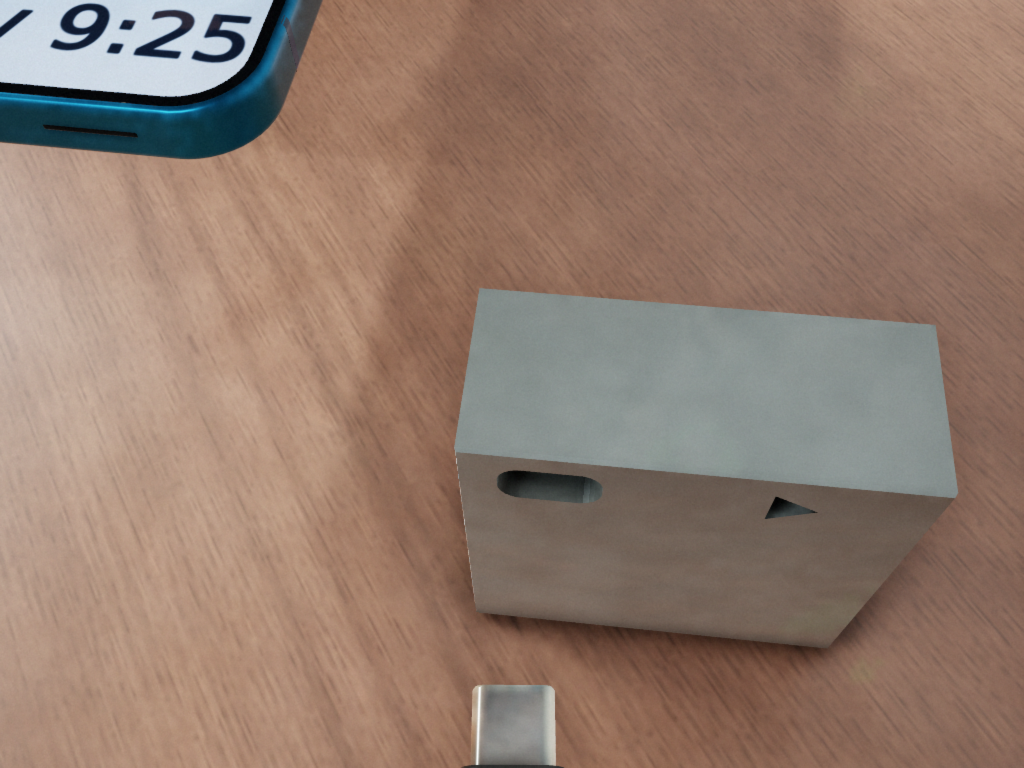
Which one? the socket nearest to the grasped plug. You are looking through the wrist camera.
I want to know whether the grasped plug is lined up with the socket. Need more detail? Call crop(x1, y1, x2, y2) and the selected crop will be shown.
crop(280, 348, 700, 768)
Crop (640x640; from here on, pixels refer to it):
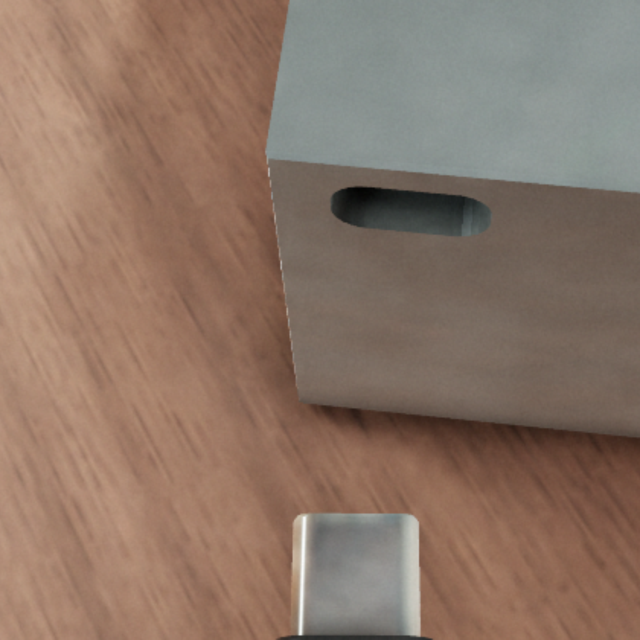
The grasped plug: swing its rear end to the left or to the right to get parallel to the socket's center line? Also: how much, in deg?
Left, 6 degrees
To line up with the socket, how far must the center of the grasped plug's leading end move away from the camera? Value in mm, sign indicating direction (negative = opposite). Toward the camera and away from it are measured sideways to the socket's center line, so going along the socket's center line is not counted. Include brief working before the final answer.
Leading end at (356, 517), socket at (410, 212)
Gap along the axis ≈ 22.7 mm
Pushed straight in, it lands at (389, 209)
Its miss has a component of 0.0 px nearer to the camera
Scale that way ≈ 5.88 px/mm
Offset = 0.0 / 5.88 = 0.0 mm
Answer: 0.0
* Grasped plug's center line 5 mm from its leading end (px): (355, 595)
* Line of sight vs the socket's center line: 64 degrees
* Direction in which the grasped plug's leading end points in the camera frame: [0.01, -0.85, 0.53]
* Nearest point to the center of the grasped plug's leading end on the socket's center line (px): (379, 520)
